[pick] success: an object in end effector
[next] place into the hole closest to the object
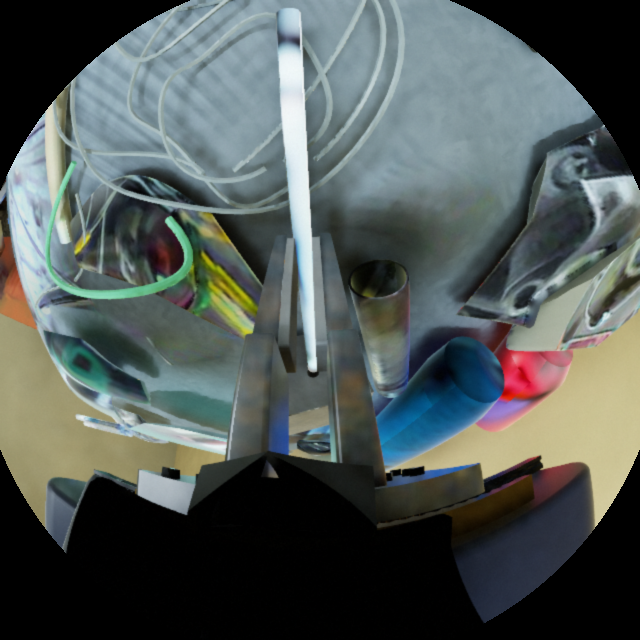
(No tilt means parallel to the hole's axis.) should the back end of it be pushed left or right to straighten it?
right

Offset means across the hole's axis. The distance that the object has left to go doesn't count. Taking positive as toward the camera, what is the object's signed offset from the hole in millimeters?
-3.2 mm

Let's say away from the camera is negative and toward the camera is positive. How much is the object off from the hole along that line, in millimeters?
-3.2 mm

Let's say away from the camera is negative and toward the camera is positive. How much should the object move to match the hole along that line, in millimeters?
+3.2 mm
